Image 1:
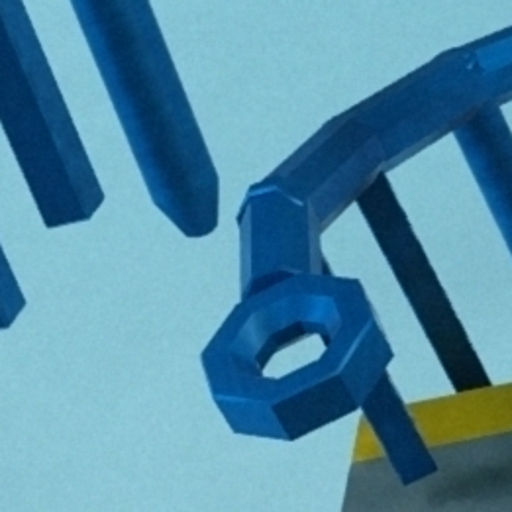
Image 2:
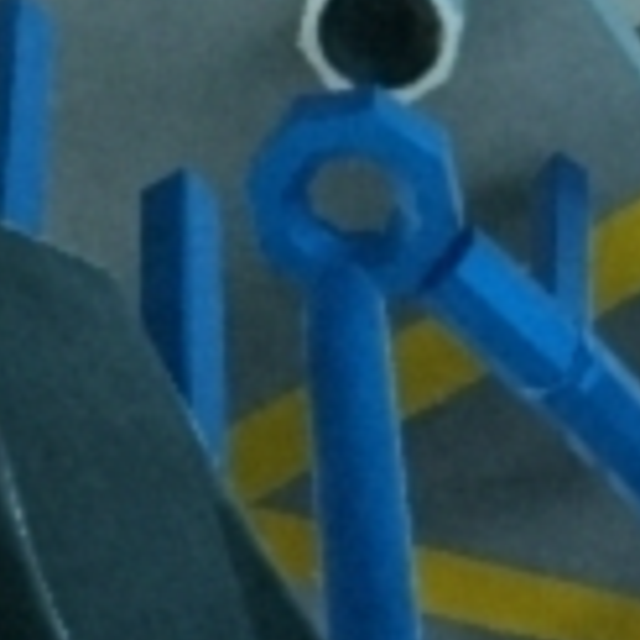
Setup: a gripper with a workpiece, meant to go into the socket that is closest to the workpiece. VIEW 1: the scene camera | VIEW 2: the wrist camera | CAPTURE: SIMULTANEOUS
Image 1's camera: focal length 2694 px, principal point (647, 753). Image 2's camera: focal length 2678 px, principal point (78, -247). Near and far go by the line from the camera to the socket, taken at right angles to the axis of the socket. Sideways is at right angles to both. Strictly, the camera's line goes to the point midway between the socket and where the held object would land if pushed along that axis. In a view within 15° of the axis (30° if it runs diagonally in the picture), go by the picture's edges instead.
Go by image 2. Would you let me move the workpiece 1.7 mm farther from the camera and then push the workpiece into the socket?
No. Swing the workpiece's back end 10° left and 12° closer to the camera, pivoting on its leading end. Then make that move, and slide it straight in.
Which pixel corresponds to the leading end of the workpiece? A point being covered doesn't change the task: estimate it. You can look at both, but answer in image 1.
(203, 232)
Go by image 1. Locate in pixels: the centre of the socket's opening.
(285, 336)
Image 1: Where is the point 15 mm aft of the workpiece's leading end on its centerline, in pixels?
(136, 67)
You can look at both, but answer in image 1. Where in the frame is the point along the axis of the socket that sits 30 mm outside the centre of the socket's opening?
(129, 67)
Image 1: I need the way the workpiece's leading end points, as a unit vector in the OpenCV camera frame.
[0.28, 0.80, 0.53]
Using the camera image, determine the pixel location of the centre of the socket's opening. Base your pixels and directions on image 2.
(349, 208)
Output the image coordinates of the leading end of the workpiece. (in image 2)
(339, 272)
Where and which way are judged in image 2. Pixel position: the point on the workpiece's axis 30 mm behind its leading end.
(368, 590)
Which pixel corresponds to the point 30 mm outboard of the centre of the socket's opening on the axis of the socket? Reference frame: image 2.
(316, 408)
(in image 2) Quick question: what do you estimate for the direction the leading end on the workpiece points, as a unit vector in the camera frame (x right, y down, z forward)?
[0.02, -0.50, 0.87]
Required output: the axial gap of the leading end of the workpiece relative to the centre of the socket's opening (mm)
13.7 mm
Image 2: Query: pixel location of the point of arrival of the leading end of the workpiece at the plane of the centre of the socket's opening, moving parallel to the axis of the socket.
(353, 189)
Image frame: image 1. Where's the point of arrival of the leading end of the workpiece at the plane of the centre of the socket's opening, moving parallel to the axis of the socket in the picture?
(271, 348)
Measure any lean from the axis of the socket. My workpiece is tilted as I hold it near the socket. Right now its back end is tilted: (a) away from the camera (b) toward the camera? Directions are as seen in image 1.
a
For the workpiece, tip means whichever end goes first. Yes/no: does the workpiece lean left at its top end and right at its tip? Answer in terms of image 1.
no
